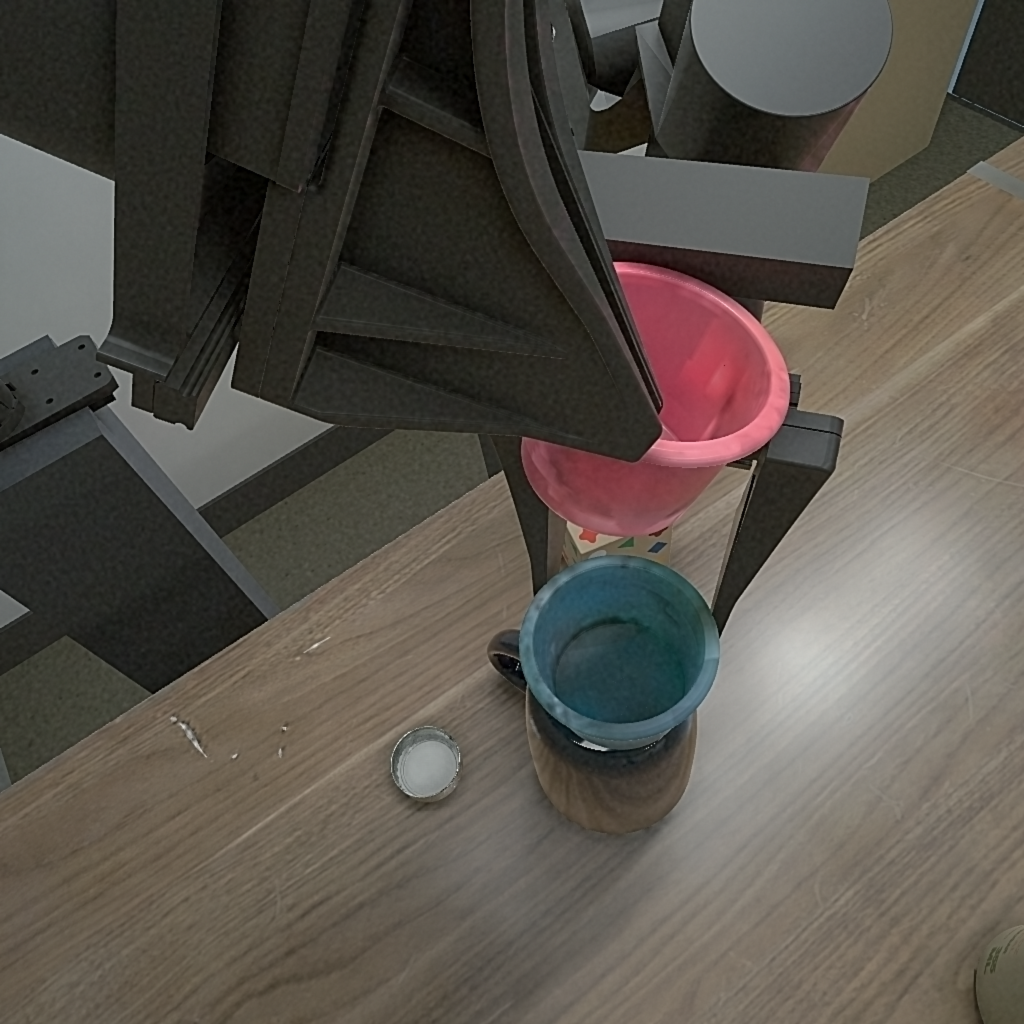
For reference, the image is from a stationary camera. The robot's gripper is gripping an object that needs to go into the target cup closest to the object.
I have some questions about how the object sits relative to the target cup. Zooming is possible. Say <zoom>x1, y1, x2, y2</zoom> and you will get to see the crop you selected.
<zoom>360, 250, 970, 860</zoom>
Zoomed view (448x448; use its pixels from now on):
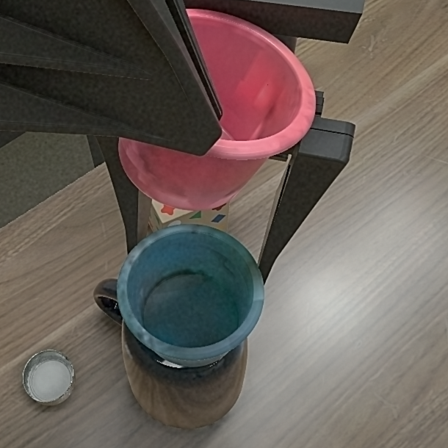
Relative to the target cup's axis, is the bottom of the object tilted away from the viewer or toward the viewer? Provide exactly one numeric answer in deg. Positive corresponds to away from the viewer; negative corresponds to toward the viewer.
-4
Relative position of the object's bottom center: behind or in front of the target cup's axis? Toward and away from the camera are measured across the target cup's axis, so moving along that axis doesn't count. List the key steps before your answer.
Bottom at (182, 157), target cup at (189, 286)
Gap along the axis ≈ 91.7 mm
Pushed straight in, it lands at (185, 256)
Its miss has a component of 29.3 px away from the viewer
Scale that way ≈ 1.74 px/mm
Offset = 29.3 / 1.74 = 16.8 mm
Final answer: behind
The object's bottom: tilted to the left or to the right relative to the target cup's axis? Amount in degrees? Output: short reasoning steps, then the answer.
Bottom at (182, 157)
30 mm back along its center line: (204, 106)
If it were straight, that would be at (180, 109)
The difference has a component of 23.5 px to the right
At about 2.79 px/mm, that's 23.5 / 2.79 = 8.4 mm
Its top leans asin(8.4 / 30) = 16° that way, so its bottom points to the left
Final answer: left, 16°
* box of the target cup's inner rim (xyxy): [127, 231, 253, 347]
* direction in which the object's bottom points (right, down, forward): [-0.17, 0.58, 0.80]
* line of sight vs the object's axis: 42°
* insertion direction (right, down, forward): [0.12, 0.53, 0.84]
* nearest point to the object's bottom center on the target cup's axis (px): (187, 192)
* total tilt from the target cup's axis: 17°
